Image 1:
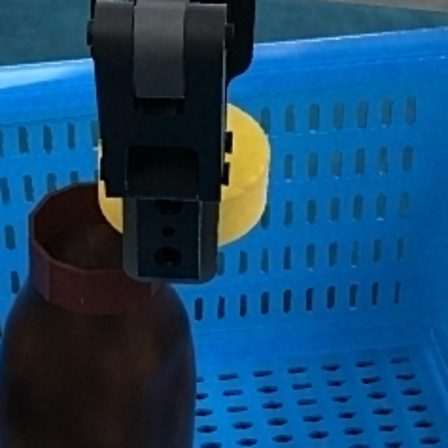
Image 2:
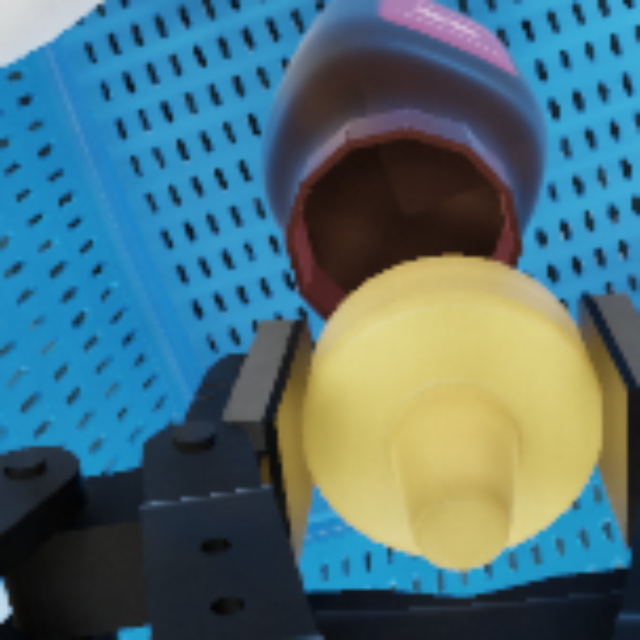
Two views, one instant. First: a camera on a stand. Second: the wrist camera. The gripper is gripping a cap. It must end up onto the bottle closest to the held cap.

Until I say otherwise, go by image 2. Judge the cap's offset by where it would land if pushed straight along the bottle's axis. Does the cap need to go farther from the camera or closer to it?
Closer to the camera, by 20 mm.
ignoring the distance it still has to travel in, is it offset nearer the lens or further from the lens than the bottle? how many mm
further from the lens, 20 mm
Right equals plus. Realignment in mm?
-6 mm
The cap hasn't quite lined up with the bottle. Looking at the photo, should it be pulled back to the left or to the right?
It should be pulled back to the left.
